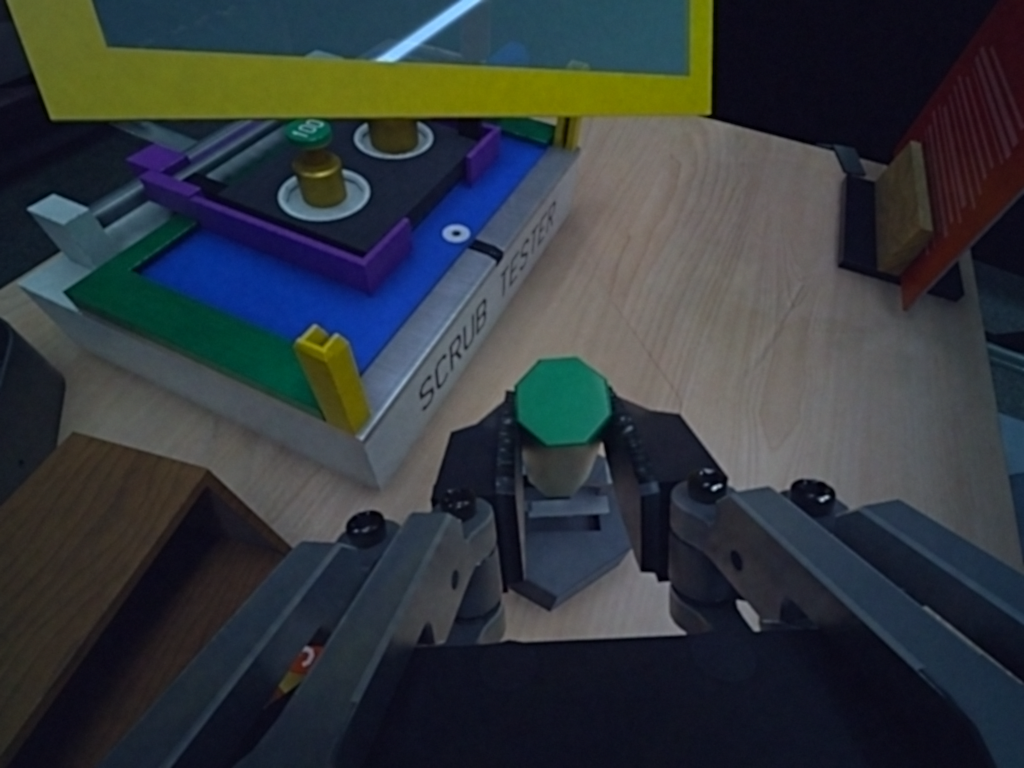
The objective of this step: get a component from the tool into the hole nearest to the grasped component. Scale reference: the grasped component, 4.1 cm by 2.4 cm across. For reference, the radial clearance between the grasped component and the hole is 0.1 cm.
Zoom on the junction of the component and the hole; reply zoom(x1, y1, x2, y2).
zoom(310, 20, 830, 540)
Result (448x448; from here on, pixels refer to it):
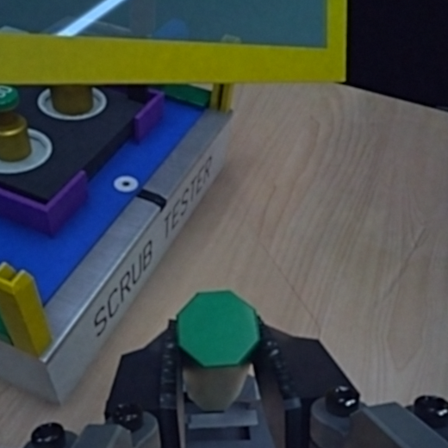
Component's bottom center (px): [212, 403]
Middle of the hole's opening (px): [207, 416]
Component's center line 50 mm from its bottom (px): [214, 381]
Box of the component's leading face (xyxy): [170, 376, 257, 430]
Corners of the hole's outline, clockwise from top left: [165, 393], [244, 393], [250, 440], [166, 441]
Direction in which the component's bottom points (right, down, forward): [0.07, 0.36, 0.93]
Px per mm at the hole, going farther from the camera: 1.8
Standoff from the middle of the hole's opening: 17 mm
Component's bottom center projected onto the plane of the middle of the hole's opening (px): [208, 417]
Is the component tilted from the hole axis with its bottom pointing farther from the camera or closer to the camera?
Farther
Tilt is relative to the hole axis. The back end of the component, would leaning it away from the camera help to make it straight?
Yes
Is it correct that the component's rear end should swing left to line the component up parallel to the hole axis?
No
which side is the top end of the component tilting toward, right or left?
left
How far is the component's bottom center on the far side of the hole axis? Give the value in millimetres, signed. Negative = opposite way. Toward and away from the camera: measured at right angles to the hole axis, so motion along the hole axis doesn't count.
0
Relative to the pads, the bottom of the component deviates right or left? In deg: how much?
Right, 0.1°
